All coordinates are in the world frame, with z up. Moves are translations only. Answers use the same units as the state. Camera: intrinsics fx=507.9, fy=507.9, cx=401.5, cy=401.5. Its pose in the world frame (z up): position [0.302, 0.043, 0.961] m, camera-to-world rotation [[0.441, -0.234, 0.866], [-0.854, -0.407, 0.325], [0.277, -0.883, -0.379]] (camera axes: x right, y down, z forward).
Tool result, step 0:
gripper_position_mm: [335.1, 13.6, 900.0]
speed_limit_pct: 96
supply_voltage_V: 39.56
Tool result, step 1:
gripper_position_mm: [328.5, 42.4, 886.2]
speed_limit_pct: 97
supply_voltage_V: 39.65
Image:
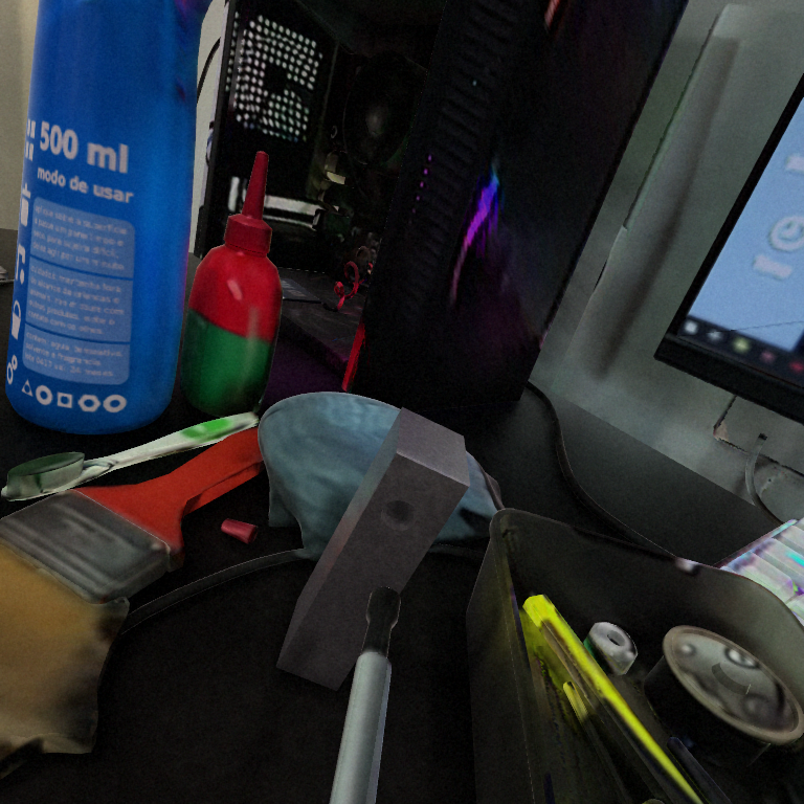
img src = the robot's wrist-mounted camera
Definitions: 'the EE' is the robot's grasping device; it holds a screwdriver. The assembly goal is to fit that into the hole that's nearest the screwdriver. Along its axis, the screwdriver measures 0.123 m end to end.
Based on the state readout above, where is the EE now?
[328.5, 42.4, 886.2]
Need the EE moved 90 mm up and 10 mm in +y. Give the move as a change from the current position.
[0.0, 10.0, 90.0]
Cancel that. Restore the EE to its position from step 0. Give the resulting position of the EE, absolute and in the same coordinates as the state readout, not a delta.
[335.1, 13.6, 900.0]
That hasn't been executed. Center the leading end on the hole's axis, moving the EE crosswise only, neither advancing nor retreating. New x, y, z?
[328.9, 41.5, 886.4]
